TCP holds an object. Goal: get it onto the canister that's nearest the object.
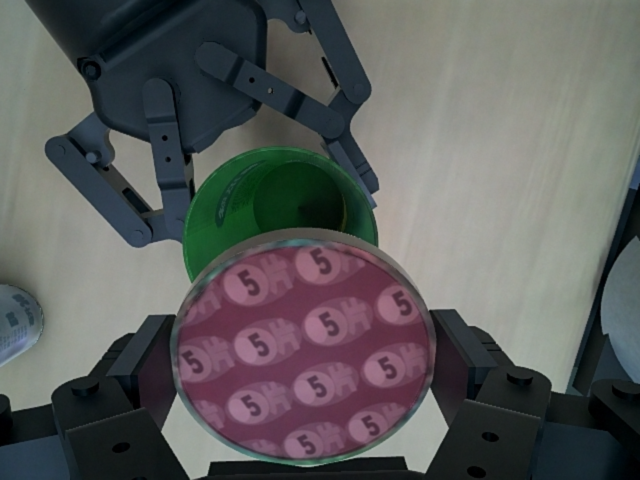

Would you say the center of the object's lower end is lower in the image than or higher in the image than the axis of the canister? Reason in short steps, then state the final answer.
Leading end at (304, 346), canister at (280, 245)
Gap along the axis ≈ 35.0 mm
Pushed straight on, it lands at (304, 312)
Its miss has a component of 66.7 px down in the image
Scale that way ≈ 2.88 px/mm
Offset = 66.7 / 2.88 = 23.2 mm
Answer: Lower
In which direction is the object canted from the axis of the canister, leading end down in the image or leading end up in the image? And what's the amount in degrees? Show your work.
Leading end at (304, 346)
10 mm back along its center line: (304, 367)
If it were straight, that would be at (303, 358)
The difference has a component of 9.0 px down in the image
At about 3.68 px/mm, that's 9.0 / 3.68 = 2.4 mm
Its tail end leans asin(2.4 / 10) = 14° that way, so its leading end points up in the image
Answer: 14° up
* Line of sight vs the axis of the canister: 9°
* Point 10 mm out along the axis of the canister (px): (279, 250)
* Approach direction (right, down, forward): [-0.02, -0.13, 0.99]
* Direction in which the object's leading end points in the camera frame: [-0.03, -0.37, 0.93]
